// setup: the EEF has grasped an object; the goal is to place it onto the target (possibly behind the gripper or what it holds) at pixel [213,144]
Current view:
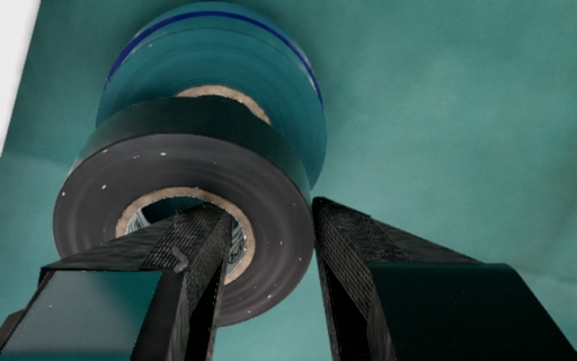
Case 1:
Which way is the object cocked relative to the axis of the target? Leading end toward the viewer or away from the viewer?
Toward
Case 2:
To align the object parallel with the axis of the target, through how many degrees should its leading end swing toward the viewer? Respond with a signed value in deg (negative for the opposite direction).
-8.8
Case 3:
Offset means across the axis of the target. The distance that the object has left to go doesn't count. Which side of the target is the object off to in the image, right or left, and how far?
Left, 3 mm
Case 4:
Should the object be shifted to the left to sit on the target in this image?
No
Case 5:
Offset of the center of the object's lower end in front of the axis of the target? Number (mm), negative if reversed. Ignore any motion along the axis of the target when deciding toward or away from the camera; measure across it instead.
-15
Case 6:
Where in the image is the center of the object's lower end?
[193, 201]
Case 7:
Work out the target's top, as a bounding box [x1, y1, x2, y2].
[95, 27, 328, 242]
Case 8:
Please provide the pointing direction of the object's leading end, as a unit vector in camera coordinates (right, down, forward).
[-0.04, -0.57, 0.82]
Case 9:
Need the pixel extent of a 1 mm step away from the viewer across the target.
3.0
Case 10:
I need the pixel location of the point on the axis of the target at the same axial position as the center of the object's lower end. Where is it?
[211, 159]
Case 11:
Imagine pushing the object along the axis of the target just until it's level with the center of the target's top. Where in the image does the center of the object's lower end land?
[196, 185]
